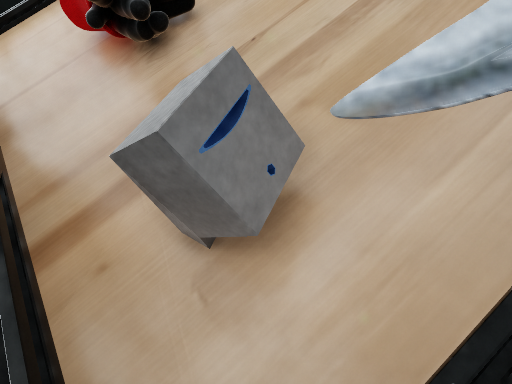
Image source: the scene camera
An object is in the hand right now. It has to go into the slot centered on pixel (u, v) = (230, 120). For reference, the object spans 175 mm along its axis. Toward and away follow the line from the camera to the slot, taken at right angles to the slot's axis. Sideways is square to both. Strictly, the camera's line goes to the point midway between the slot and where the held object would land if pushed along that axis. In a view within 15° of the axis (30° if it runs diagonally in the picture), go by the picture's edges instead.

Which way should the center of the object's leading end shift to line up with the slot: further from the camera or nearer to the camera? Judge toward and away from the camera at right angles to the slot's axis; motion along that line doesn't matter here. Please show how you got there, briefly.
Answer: Leading end at [330, 110], slot at [230, 120]
Gap along the axis ≈ 28.6 mm
Pushed straight in, it lands at [269, 131]
Its miss has a component of 32.4 px further from the camera
Scale that way ≈ 1.88 px/mm
Offset = 32.4 / 1.88 = 17.2 mm
Answer: Nearer
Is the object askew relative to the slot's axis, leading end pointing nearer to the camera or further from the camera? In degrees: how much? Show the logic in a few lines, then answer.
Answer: Leading end at [330, 110]
30 mm back along its center line: [423, 76]
If it were straight, that would be at [425, 78]
The difference has a component of 1.3 px nearer to the camera
At about 1.3 px/mm, that's 1.3 / 1.3 = 1.0 mm
Its tail end leans asin(1.0 / 30) = 2° that way, so its leading end points further from the camera
Answer: Further, 2 degrees
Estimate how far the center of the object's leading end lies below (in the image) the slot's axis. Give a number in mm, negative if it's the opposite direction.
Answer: 8.8
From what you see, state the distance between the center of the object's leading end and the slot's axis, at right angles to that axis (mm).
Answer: 19.4 mm
